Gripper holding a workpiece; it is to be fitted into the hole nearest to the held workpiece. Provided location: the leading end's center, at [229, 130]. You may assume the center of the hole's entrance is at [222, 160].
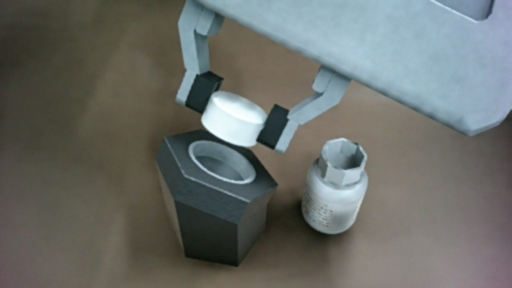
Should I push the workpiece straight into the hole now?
No. Move the workpiece 4 mm right and 4 mm away from the camera. Then slide it straight in.
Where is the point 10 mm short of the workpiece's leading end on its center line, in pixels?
[237, 112]
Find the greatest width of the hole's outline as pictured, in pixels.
64 px
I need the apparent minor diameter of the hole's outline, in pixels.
29 px
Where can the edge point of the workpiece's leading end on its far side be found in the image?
[234, 121]
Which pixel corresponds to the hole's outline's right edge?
[251, 174]
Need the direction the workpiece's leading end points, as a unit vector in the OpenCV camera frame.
[-0.41, 0.83, 0.37]
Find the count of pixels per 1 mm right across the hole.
1.9
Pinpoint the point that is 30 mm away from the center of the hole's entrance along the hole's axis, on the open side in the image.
[246, 111]
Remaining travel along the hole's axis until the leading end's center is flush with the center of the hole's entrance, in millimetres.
19 mm
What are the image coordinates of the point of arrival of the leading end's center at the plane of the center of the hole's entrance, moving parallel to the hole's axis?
[214, 160]
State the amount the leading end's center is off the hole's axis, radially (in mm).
5 mm
